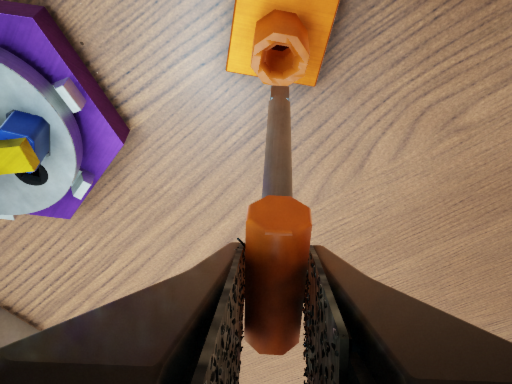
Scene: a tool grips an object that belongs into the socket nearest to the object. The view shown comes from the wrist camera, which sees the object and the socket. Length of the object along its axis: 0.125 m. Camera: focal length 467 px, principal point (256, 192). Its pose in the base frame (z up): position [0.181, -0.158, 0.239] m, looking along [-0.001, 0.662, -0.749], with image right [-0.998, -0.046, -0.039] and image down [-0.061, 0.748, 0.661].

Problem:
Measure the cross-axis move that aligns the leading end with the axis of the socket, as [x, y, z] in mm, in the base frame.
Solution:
[0.5, -7.1, 0.0]
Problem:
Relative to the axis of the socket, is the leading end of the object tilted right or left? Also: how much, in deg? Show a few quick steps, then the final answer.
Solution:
Leading end at (279, 92)
50 mm back along its center line: (278, 144)
If it were straight, that would be at (279, 160)
The difference has a component of 1.1 px left
At about 2.76 px/mm, that's 1.1 / 2.76 = 0.4 mm
Its rear end leans asin(0.4 / 50) = 0° that way
=> 0°
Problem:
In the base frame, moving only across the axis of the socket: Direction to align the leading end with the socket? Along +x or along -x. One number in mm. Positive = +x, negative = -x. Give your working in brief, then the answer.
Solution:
Move right ≈ 0.0 mm, along [-1.00, -0.08, 0.00]
Move to the far side ≈ -7.2 mm, along [-0.08, 1.00, 0.00]
x: 0.0 × -1.0 + -7.2 × -0.08 = 0.6 mm
=> +0.6
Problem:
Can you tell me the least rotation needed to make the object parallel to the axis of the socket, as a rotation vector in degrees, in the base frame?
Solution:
[-8, -1, 0]
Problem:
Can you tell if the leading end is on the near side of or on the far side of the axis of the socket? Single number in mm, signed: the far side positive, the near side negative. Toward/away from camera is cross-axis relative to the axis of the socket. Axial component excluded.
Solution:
+7.2
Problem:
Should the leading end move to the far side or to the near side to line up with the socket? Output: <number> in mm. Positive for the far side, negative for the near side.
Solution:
-7.2
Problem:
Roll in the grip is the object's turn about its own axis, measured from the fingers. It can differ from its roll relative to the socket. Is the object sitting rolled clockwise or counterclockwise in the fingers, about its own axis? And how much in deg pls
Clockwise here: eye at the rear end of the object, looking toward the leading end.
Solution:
1° clockwise
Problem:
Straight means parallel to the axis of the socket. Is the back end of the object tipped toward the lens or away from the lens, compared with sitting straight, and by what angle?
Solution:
Toward the lens, 8°
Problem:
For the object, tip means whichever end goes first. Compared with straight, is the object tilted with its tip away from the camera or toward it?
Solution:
It's tilted with its tip away from the camera.
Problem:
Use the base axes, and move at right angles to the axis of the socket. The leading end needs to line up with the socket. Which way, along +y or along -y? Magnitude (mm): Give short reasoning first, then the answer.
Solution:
Move right ≈ 0.0 mm, along [-1.00, -0.08, 0.00]
Move to the far side ≈ -7.2 mm, along [-0.08, 1.00, 0.00]
y: 0.0 × -0.08 + -7.2 × 1.0 = -7.2 mm
=> 7.2 mm -y
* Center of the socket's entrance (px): (279, 61)
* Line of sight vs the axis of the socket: 26°
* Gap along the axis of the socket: 15.8 mm
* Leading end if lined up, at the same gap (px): (279, 77)
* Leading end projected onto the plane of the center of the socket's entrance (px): (279, 75)
